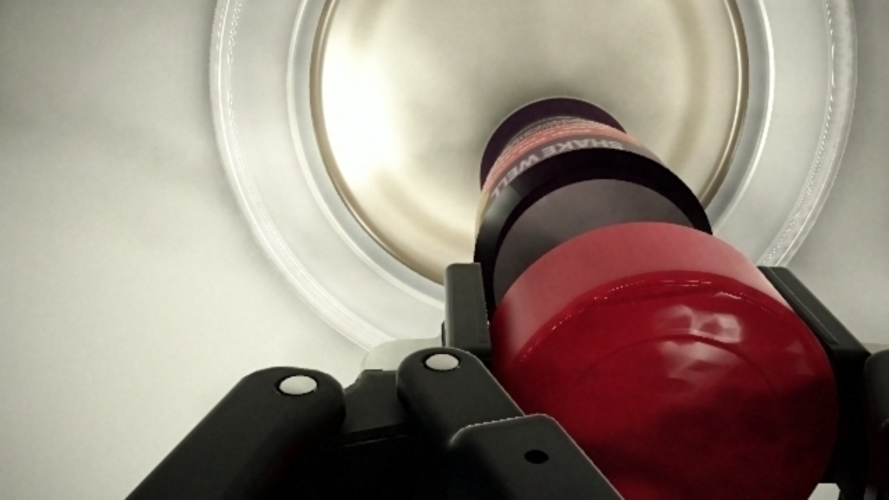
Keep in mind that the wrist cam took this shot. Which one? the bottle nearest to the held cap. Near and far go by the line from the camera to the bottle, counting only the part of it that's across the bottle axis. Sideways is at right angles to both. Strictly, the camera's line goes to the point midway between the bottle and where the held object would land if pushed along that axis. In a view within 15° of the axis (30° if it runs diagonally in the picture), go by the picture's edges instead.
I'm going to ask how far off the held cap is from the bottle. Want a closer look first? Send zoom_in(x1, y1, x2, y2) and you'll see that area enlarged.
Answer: zoom_in(370, 0, 870, 500)
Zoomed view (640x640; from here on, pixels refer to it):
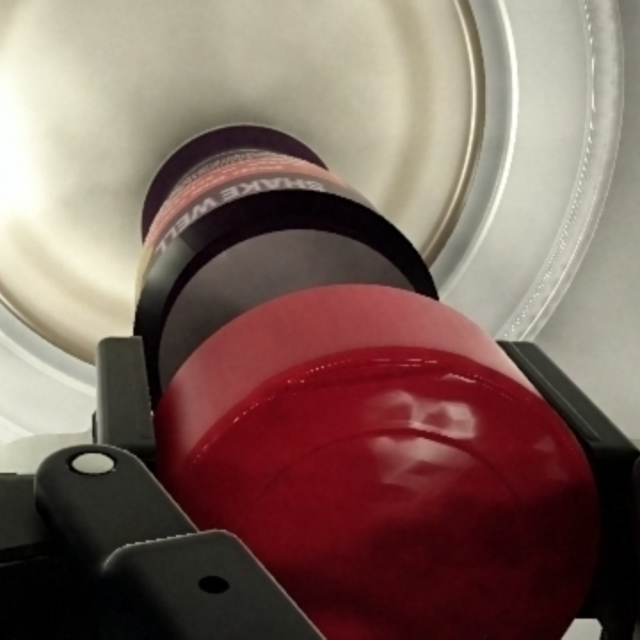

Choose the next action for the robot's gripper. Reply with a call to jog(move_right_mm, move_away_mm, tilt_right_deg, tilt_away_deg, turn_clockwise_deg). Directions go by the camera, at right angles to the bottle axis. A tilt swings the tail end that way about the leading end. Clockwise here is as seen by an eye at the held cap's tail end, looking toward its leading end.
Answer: jog(-0.2, -3.0, -1, -5, 0)
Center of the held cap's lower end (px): (338, 468)
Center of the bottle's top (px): (295, 363)
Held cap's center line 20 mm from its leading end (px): (375, 553)
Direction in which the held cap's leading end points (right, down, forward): [-0.01, -0.35, 0.94]
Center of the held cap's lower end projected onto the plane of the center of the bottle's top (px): (303, 380)
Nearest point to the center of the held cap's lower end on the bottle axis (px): (328, 448)
